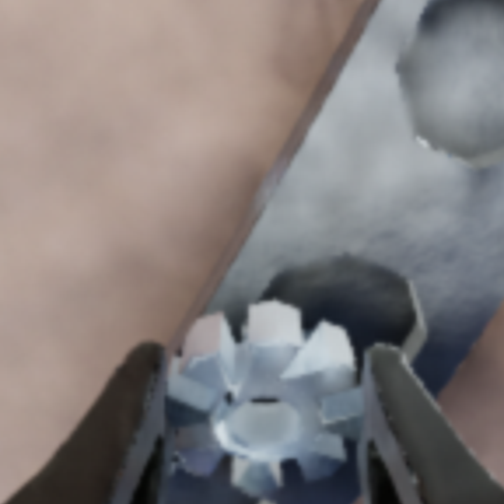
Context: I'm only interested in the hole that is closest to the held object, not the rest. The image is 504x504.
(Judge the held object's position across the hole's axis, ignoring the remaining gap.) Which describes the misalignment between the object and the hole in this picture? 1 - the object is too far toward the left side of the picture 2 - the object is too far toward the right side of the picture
1
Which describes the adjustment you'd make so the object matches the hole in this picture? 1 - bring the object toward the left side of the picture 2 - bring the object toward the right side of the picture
2
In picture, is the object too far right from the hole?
No
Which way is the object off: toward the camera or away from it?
Away from the camera, 1.4 mm.
